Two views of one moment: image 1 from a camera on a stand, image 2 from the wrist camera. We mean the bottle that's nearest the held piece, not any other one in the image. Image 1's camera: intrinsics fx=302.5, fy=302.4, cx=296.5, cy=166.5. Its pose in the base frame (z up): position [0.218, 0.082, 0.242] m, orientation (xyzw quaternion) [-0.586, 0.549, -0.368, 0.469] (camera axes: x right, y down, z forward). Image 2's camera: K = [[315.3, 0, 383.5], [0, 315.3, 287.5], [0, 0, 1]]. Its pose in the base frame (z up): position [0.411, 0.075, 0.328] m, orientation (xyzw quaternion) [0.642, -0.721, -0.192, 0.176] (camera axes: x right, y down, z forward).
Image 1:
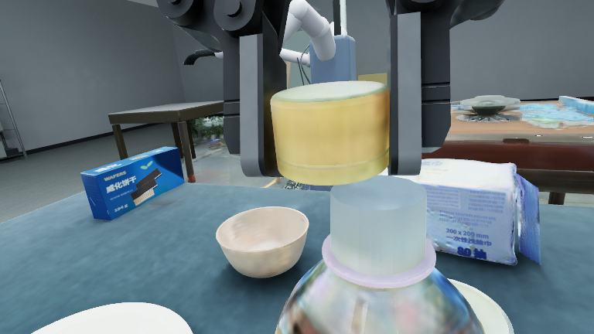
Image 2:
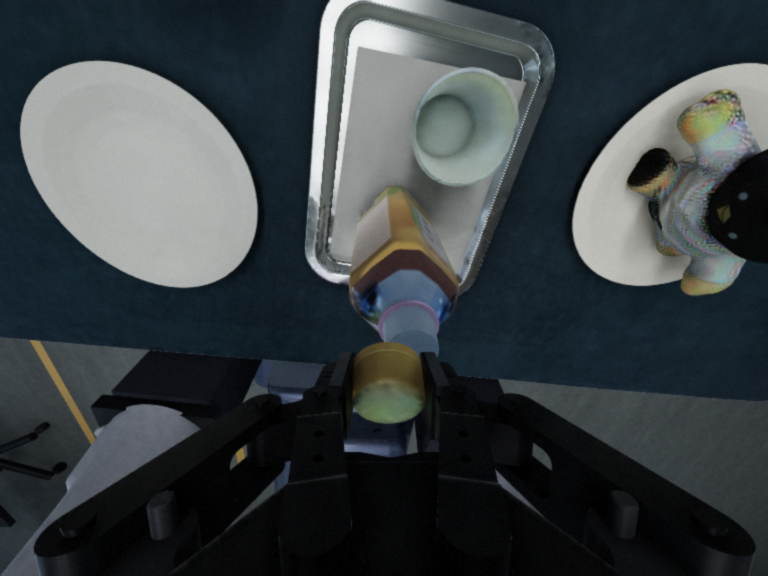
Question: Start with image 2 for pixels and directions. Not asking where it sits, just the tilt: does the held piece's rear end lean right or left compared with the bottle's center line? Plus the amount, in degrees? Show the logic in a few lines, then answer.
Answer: Leading end at (387, 365)
20 mm back along its center line: (388, 401)
If it were straight, that would be at (388, 399)
The difference has a component of 0.3 px left
At about 2.35 px/mm, that's 0.3 / 2.35 = 0.1 mm
Its rear end leans asin(0.1 / 20) = 0° that way
Final answer: 0°
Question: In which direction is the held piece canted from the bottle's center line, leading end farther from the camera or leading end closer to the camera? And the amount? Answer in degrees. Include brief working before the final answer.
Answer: If it were straight, the held piece would be seen about 44° from end-on
It's seen about 49° from end-on
Its rear end leans 49 - 44 = 5° farther from the camera, so its leading end points closer to the camera
Final answer: 5° closer
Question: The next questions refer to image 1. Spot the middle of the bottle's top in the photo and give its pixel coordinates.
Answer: (376, 189)
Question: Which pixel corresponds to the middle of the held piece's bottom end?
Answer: (332, 162)
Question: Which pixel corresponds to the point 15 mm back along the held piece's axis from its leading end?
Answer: (329, 111)
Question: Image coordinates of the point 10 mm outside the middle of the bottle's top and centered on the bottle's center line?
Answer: (376, 157)
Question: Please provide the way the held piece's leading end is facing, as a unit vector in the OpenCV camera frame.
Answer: [0.10, 0.92, 0.37]
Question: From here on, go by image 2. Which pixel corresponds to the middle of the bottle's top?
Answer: (412, 351)
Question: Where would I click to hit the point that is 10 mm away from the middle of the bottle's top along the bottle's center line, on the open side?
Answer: (413, 365)
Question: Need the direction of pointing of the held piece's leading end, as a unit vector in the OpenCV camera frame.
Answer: [-0.01, -0.58, 0.82]
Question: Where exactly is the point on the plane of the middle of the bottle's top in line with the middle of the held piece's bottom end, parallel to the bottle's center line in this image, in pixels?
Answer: (387, 352)
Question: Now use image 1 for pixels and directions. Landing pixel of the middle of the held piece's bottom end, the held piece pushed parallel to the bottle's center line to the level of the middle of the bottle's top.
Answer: (333, 190)
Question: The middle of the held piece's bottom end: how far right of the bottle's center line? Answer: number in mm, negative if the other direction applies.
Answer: -12.6
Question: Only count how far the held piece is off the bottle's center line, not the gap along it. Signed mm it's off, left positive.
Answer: 12.6 mm
